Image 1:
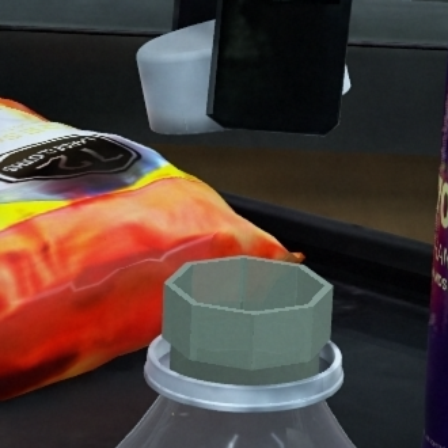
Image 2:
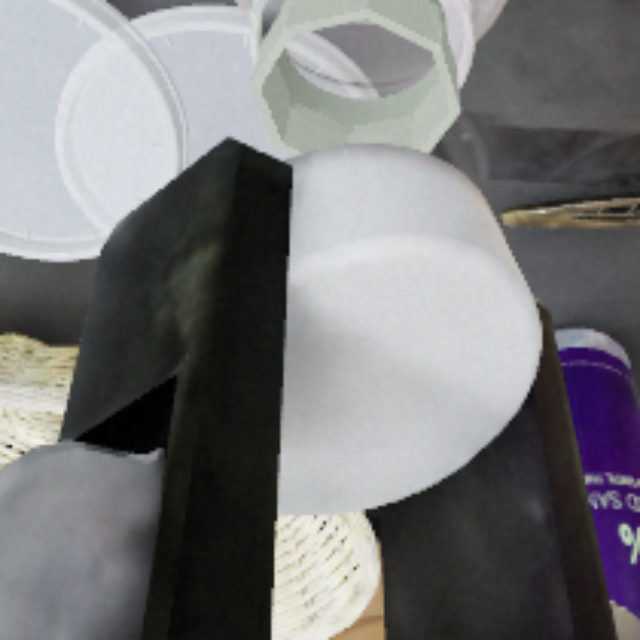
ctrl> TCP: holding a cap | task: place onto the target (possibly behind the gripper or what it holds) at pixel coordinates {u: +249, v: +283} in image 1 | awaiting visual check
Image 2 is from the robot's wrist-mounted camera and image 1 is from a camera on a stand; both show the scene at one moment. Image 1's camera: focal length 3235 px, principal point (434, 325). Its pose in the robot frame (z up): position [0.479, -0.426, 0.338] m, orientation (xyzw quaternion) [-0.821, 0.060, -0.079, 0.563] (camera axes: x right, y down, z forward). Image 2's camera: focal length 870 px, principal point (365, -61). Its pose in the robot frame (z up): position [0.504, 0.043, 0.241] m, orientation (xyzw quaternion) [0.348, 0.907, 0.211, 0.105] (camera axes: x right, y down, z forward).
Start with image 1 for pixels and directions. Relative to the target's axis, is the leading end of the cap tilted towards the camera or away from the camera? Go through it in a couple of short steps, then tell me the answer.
If it were straight, the cap would be seen about 73° from end-on
It's seen about 80° from end-on
Its tail end leans 80 - 73 = 7° away from the camera, so its leading end points towards the camera
Final answer: towards
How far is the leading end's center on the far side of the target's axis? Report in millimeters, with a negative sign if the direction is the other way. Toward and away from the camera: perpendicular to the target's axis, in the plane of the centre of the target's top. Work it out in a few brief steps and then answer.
Image 1: leading end at (250, 108), target at (249, 283)
Image 2: leading end at (339, 278), target at (354, 99)
Let g be the gap along the axis, d the offset away from image 1's camera, and s the offset to the right in image 1
s ≈ -1.1 mm
In image 1 it looks 29.7 mm out along the axis: 0.94 g + 0.34 d = 29.7
In image 2 it looks 0.0 mm across the axis (right is positive): 0.62 d - 0.78 s = 0.0
Solving: g = 32.1 mm, d = -1.4 mm
Final answer: -1.4
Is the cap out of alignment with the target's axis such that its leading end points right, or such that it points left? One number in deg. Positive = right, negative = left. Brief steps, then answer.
Leading end at (250, 108)
10 mm back along its center line: (237, 50)
If it were straight, that would be at (253, 51)
The difference has a component of 15.4 px left
At about 5.96 px/mm, that's 15.4 / 5.96 = 2.6 mm
Its tail end leans asin(2.6 / 10) = 15° that way, so its leading end points right
Final answer: 15
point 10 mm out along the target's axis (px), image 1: (251, 229)
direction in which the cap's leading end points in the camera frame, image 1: [0.20, 0.95, 0.25]
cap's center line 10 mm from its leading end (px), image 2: (361, 358)
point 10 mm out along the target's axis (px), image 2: (350, 148)
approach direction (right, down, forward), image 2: [0.04, -0.46, 0.89]
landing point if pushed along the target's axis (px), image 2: (355, 89)
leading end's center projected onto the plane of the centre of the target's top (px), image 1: (243, 286)
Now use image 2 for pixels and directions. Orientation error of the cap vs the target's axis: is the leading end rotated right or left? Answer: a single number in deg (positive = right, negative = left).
-16
